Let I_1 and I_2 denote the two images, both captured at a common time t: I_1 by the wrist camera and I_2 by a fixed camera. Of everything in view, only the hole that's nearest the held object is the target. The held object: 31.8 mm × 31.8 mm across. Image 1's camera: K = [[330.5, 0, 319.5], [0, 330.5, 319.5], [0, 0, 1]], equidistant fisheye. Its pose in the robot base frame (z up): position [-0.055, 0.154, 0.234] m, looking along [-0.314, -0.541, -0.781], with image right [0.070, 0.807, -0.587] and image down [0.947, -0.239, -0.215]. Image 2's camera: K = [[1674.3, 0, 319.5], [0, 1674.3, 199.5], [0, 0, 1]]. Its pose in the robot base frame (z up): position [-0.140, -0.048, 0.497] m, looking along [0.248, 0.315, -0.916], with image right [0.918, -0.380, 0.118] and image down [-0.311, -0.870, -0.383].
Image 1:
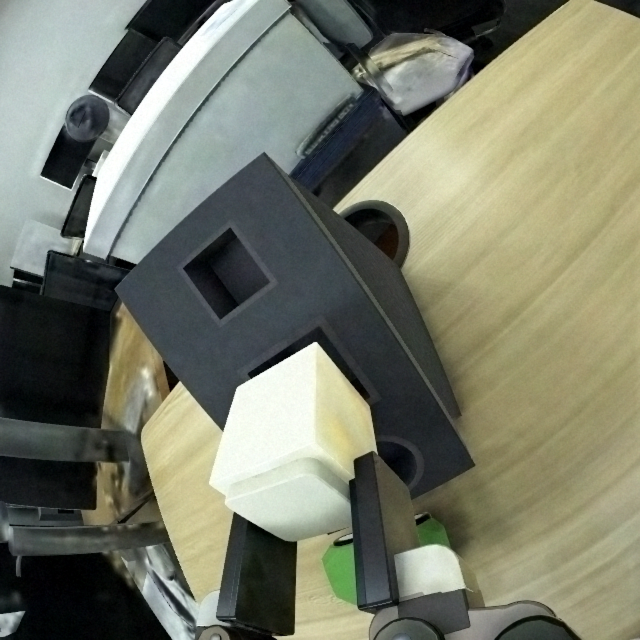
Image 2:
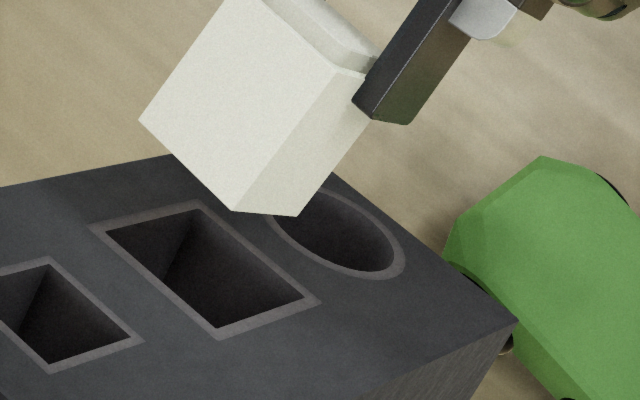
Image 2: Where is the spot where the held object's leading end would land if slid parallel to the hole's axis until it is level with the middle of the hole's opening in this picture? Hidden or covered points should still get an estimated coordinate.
[175, 255]
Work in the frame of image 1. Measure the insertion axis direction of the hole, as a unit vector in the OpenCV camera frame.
[0.07, -0.26, 0.96]
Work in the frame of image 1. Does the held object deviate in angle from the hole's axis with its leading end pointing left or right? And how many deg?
left, 7°
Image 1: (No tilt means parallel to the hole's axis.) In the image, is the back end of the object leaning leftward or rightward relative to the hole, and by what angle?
Rightward, 7°
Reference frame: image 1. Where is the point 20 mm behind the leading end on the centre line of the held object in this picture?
[301, 443]
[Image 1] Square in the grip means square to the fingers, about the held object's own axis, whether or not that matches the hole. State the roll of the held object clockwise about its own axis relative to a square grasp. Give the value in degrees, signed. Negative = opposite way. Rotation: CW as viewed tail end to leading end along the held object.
0
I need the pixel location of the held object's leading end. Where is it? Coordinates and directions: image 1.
[304, 397]
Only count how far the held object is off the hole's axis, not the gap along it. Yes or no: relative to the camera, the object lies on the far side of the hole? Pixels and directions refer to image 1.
No
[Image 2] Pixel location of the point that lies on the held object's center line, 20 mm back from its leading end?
[270, 100]
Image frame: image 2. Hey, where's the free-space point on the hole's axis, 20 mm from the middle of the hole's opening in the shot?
[242, 197]
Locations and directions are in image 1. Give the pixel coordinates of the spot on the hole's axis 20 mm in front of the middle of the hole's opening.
[302, 411]
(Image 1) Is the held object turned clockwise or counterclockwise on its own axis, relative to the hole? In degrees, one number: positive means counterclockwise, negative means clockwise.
-1
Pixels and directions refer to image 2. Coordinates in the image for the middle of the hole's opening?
[207, 265]
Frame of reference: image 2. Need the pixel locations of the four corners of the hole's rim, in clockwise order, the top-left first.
[103, 231], [198, 208], [305, 297], [216, 328]
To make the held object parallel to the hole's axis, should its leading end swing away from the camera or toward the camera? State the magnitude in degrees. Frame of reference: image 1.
away, 12°
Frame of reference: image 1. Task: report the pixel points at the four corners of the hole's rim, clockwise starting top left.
[246, 373], [319, 325], [371, 396], [299, 436]
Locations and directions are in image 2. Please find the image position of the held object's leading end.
[218, 169]
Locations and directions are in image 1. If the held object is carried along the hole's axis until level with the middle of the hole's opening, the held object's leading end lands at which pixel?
[311, 368]
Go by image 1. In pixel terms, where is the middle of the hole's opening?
[308, 386]
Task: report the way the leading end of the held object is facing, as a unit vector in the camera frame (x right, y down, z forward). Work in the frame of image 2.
[-0.59, 0.77, 0.25]
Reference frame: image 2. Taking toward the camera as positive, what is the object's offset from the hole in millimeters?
2.7 mm
